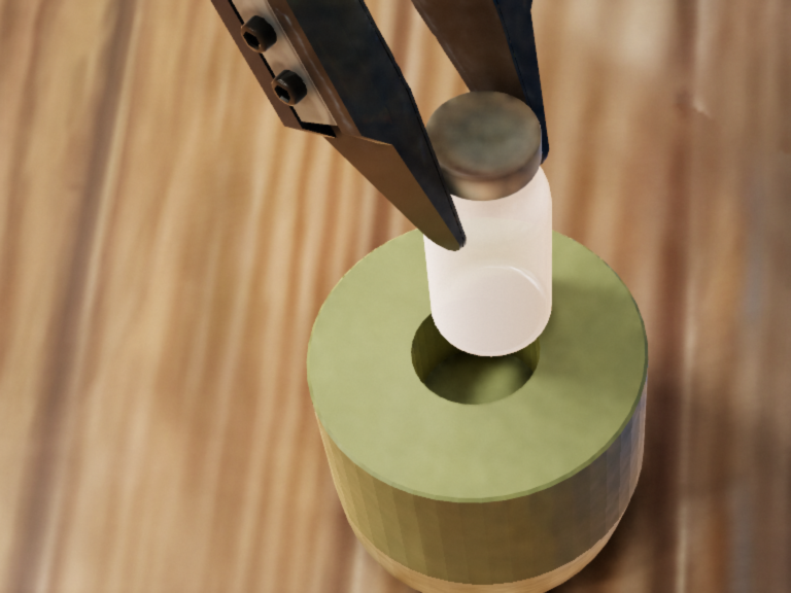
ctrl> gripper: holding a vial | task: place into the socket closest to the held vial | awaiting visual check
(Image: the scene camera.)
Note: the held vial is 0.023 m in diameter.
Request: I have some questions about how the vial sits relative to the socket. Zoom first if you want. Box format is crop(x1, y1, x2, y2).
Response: crop(240, 30, 690, 480)
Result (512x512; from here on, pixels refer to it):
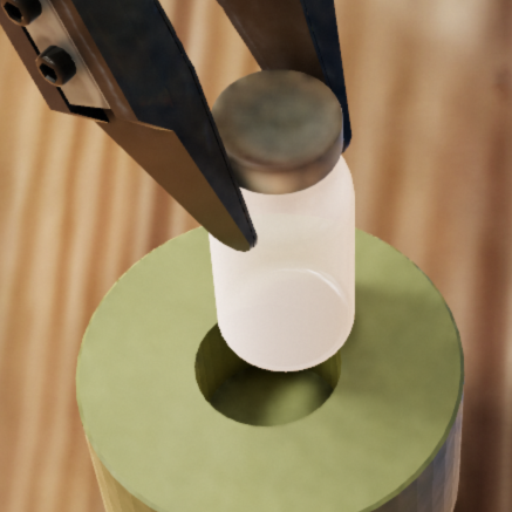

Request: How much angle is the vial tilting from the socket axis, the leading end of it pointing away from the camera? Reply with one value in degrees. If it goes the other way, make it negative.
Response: 0

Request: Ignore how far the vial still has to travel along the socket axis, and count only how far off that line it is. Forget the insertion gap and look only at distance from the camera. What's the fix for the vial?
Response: Move it toward the camera.

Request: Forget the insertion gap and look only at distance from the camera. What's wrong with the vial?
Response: Too far from the camera.

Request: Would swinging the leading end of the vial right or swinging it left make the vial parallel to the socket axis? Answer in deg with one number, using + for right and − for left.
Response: 1
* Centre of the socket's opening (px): (267, 363)
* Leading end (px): (286, 319)
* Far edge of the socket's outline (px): (262, 304)
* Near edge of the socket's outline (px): (273, 426)
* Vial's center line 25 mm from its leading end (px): (281, 228)
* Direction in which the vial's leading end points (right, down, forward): [0.08, 0.58, 0.81]
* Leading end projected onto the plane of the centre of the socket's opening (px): (286, 328)
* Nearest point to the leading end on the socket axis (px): (266, 354)
